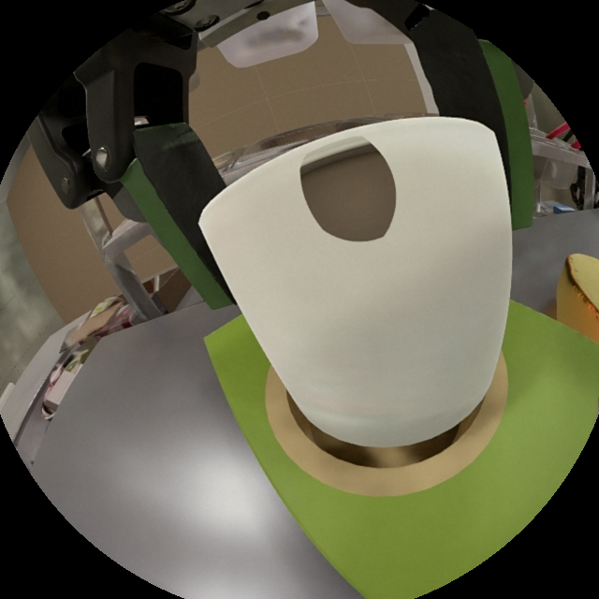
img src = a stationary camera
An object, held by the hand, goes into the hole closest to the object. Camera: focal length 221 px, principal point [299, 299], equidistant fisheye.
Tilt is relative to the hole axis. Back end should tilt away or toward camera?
toward
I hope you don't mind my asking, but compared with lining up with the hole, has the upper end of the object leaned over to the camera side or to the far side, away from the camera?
Far side
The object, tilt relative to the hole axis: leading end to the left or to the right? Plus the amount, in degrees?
right, 6°
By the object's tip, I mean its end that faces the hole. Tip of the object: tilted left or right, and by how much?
Right by 6°
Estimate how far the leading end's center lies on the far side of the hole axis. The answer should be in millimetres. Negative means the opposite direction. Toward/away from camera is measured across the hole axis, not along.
-0.5
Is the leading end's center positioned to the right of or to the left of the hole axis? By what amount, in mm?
right, 1.2 mm
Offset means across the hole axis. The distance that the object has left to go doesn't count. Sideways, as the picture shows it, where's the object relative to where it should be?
Too far right
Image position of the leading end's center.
[390, 349]
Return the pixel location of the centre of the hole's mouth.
[386, 361]
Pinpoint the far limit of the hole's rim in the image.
[385, 297]
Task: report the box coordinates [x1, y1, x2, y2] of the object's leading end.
[292, 294, 495, 448]
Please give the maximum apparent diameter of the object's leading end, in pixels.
205 px
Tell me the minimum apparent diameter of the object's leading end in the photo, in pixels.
150 px
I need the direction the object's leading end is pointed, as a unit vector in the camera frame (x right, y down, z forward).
[0.35, 0.85, 0.39]
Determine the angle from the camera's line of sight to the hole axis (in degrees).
37°
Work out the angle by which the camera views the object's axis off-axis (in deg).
48°
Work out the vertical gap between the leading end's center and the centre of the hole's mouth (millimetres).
6.2 mm
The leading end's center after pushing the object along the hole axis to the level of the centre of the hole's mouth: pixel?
[390, 362]
